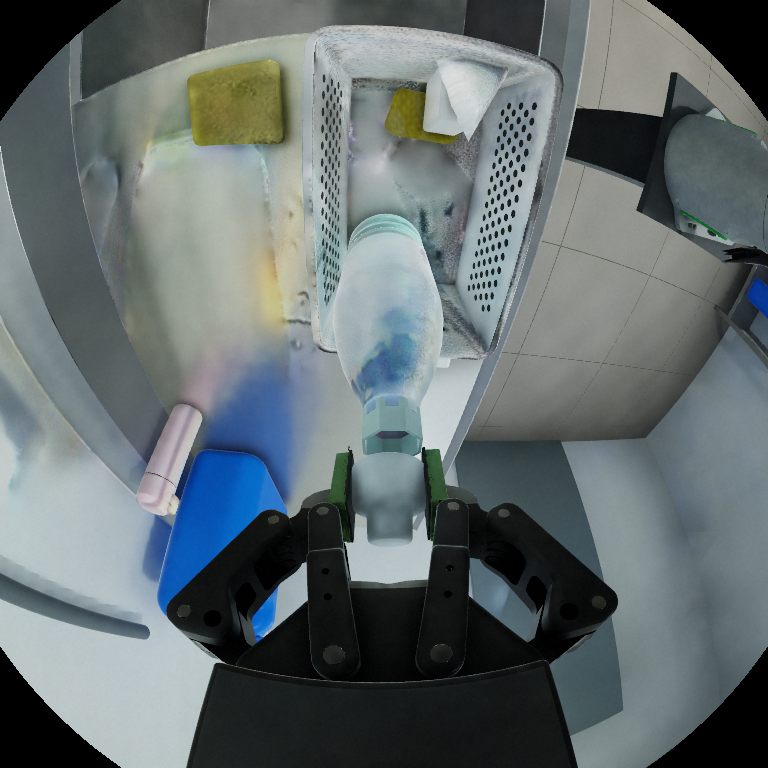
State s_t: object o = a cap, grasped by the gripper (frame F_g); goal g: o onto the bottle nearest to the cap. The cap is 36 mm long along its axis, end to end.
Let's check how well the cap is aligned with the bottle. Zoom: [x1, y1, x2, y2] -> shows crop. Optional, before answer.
[280, 390, 490, 600]
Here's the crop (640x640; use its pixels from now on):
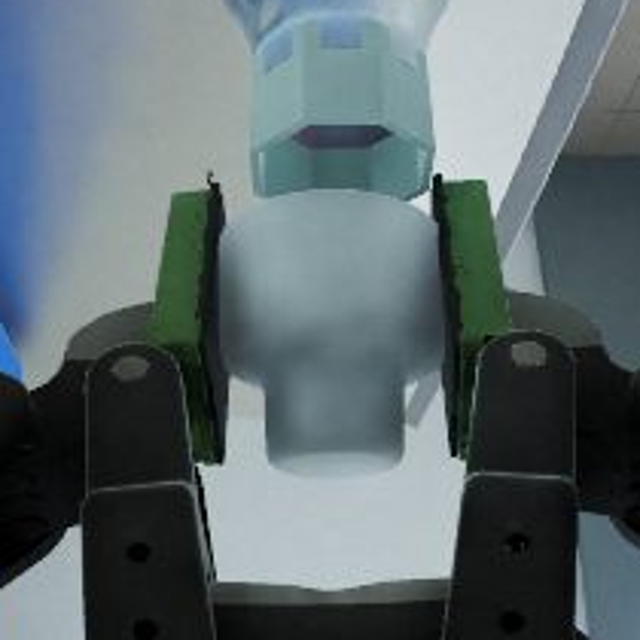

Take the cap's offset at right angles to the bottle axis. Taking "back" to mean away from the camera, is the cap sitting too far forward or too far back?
too far back

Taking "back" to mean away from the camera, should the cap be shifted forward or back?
forward

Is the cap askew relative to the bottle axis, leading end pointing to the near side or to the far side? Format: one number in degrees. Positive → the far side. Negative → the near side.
-3

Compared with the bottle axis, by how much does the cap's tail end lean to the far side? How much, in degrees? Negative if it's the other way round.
3

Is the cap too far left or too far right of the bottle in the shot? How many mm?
Left, 2.0 mm

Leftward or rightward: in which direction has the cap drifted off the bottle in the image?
Leftward

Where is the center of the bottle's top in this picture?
(342, 173)

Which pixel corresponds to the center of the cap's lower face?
(330, 240)

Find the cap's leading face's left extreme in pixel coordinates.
(219, 242)

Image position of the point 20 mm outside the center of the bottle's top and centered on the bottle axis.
(345, 291)

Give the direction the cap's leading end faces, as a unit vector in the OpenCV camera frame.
[-0.01, -0.74, 0.67]

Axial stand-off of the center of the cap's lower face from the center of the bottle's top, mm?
6.4 mm

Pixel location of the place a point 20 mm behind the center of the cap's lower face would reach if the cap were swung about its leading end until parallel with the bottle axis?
(333, 359)

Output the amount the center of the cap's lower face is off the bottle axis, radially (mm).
9.6 mm
